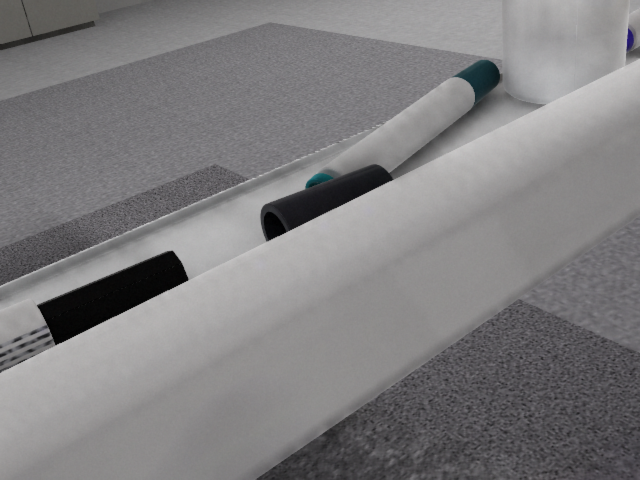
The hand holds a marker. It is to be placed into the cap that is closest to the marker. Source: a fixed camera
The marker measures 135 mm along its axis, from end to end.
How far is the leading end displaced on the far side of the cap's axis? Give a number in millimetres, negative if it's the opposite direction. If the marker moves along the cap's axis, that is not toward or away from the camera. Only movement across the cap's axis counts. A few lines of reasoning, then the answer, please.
Leading end at (178, 271), cap at (278, 234)
Gap along the axis ≈ 32.8 mm
Pushed straight in, it lands at (277, 230)
Its miss has a component of 1.3 px towards the camera
Scale that way ≈ 1.31 px/mm
Offset = 1.3 / 1.31 = 1.0 mm
Final answer: -1.0
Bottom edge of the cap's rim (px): (288, 258)
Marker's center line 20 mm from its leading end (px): (111, 300)
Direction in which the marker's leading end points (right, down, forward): [0.81, -0.37, 0.46]
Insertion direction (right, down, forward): [0.82, -0.36, 0.44]
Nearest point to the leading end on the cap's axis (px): (179, 276)
